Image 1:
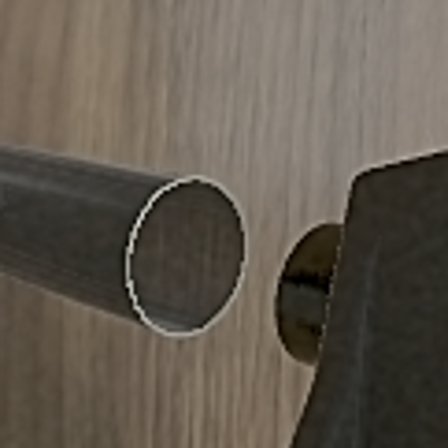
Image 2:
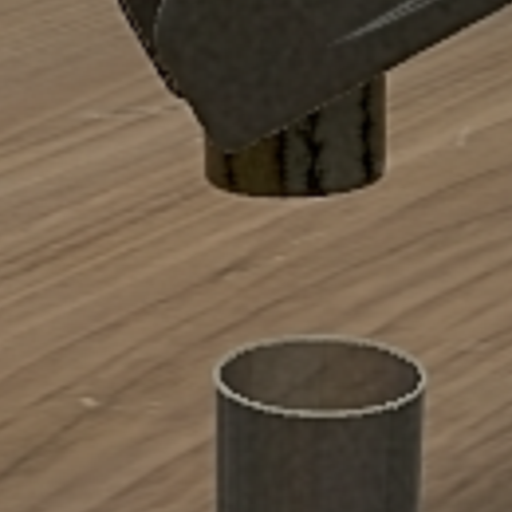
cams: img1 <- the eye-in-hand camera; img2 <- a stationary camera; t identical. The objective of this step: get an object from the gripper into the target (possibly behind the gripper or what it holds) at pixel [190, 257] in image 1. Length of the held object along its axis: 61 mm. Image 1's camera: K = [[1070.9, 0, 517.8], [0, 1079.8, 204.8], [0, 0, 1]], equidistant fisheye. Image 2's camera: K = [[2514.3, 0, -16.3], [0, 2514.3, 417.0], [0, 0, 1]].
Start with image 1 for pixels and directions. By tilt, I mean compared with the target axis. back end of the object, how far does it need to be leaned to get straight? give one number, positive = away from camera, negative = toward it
-3°

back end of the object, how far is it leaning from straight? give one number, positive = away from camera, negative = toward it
+3°

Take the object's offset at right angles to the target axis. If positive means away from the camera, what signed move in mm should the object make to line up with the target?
-4.2 mm
